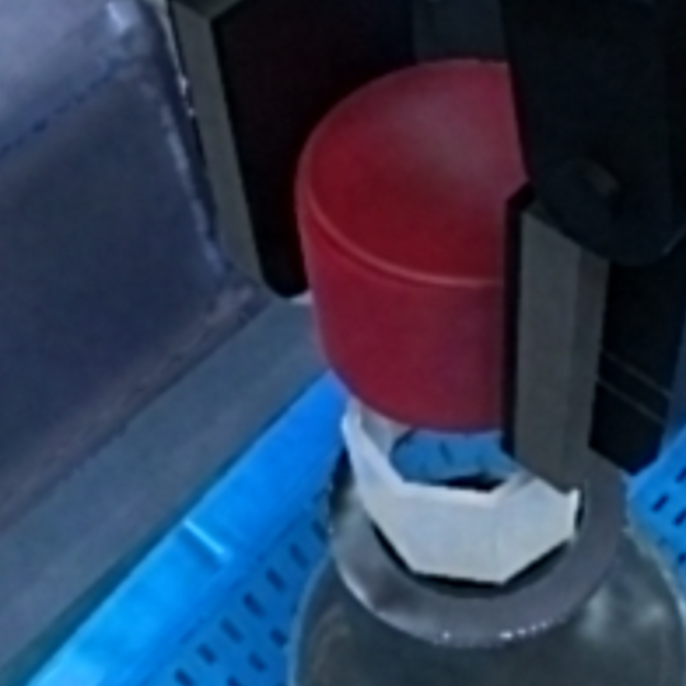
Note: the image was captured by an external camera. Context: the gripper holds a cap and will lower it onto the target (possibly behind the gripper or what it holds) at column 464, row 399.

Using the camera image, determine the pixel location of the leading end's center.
[465, 311]

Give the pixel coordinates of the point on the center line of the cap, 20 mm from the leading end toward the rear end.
[460, 167]

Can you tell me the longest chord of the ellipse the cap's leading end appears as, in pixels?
297 px

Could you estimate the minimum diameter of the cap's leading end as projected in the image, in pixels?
231 px

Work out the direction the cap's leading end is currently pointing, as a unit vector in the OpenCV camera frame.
[-0.05, 0.62, 0.78]

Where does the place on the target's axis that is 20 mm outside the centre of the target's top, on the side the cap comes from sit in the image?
[449, 276]

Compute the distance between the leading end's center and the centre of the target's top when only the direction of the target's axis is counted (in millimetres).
3.5 mm

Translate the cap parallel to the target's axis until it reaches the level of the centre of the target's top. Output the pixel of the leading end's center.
[467, 331]

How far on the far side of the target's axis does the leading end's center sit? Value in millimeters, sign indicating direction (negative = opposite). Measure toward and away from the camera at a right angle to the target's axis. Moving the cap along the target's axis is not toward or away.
+8.0

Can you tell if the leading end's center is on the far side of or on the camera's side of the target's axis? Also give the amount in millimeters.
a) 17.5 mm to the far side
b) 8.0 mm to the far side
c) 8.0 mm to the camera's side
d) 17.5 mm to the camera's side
b

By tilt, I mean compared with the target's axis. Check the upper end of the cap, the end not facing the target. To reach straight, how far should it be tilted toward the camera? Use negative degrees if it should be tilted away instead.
3°

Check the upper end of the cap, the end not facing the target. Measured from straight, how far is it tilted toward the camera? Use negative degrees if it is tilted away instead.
-3°

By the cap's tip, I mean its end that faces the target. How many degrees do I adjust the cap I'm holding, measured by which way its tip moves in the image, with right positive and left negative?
3°

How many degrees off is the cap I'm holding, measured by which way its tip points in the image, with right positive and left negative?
-3°
